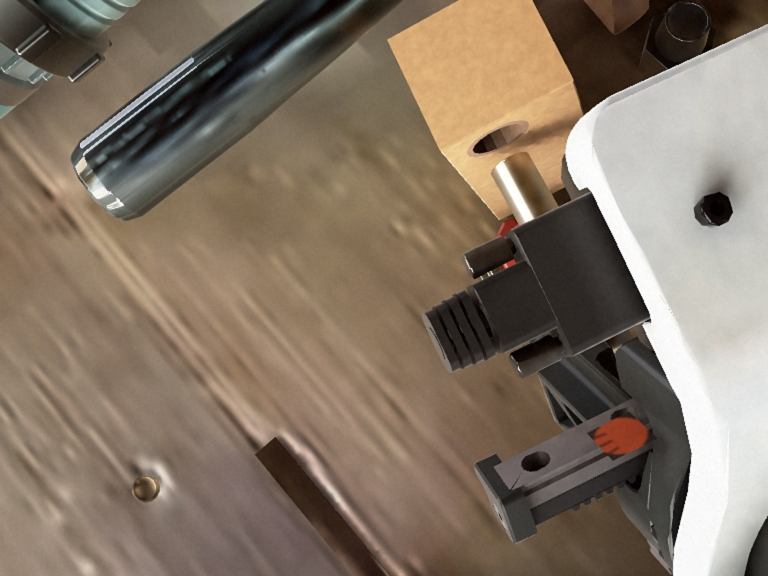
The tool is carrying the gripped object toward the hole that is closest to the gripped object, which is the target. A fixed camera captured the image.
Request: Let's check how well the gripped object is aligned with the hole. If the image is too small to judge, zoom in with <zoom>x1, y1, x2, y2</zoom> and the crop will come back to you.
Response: <zoom>430, 90, 580, 240</zoom>
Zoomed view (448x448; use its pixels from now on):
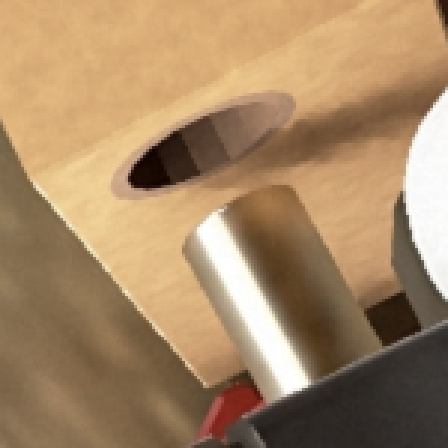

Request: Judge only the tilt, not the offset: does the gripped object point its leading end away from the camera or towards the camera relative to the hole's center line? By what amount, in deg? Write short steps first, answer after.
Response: Leading end at (236, 218)
10 mm back along its center line: (287, 308)
If it were straight, that would be at (282, 311)
The difference has a component of 0.7 px towards the camera
At about 2.82 px/mm, that's 0.7 / 2.82 = 0.2 mm
Its back end leans asin(0.2 / 10) = 1° that way, so its leading end points away from the camera
Final answer: away, 1 degree

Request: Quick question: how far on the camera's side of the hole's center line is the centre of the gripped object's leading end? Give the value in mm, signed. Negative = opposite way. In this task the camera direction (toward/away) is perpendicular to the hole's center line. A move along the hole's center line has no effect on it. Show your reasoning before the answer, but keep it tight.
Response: Leading end at (236, 218), hole at (202, 146)
Gap along the axis ≈ 5.3 mm
Pushed straight in, it lands at (212, 170)
Its miss has a component of 25.6 px away from the camera
Scale that way ≈ 3.37 px/mm
Offset = 25.6 / 3.37 = 7.6 mm
Final answer: -7.6

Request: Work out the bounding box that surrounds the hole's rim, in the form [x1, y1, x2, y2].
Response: [128, 102, 276, 189]

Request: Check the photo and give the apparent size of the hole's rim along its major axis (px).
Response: 164 px

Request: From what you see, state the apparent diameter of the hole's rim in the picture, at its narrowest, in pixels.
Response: 51 px

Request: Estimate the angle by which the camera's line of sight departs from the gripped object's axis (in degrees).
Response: 72 degrees

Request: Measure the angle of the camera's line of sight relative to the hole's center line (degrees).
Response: 72 degrees

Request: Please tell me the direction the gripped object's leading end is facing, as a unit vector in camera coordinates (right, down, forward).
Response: [-0.43, -0.86, 0.27]

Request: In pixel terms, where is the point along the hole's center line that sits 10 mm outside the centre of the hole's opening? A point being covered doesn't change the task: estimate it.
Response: (248, 240)

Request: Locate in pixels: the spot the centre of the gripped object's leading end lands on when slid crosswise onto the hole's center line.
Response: (227, 196)

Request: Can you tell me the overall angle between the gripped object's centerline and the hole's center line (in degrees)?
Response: 3 degrees
